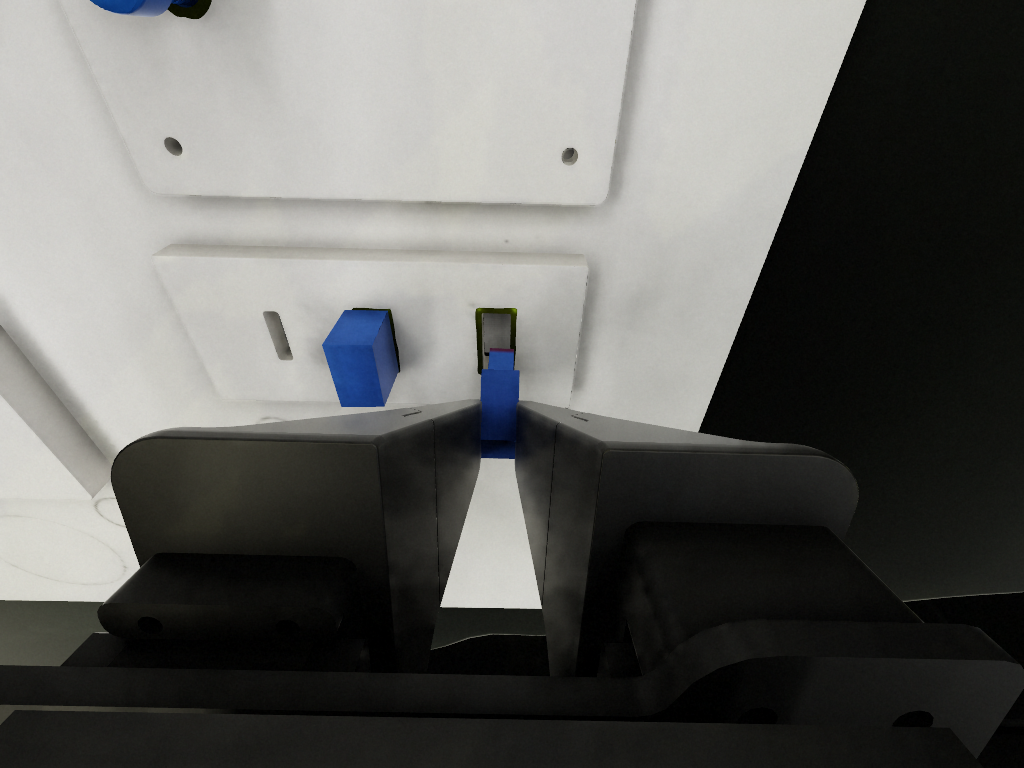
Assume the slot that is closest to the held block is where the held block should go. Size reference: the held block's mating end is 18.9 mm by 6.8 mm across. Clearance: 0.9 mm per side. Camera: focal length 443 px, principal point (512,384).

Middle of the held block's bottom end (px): (501,369)
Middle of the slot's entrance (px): (496,343)
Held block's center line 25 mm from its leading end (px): (497,444)
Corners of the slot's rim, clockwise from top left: (481,312), (511,313), (509,372), (482,371)
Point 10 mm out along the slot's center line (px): (494,363)
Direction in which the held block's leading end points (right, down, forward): [0.02, -0.79, 0.61]
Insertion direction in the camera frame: [0.01, -0.62, 0.79]
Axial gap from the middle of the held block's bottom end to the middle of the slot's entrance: 7.4 mm
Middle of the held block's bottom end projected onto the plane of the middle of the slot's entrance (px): (501,355)

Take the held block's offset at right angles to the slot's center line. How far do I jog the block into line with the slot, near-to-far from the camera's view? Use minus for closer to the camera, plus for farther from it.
-4.1 mm

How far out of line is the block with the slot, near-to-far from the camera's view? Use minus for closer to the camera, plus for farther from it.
+4.1 mm

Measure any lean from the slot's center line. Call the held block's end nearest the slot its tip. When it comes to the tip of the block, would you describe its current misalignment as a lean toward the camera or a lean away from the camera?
Toward

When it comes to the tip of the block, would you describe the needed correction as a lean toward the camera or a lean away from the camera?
Away

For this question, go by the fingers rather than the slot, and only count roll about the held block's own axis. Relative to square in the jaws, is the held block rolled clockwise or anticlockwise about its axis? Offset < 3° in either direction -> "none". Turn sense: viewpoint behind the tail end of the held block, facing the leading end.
none

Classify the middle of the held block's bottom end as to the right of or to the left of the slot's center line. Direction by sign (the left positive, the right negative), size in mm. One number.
-1.9

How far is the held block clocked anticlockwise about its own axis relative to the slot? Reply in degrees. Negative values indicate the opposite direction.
-1

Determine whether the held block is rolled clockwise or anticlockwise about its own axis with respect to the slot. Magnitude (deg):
Clockwise, 1°
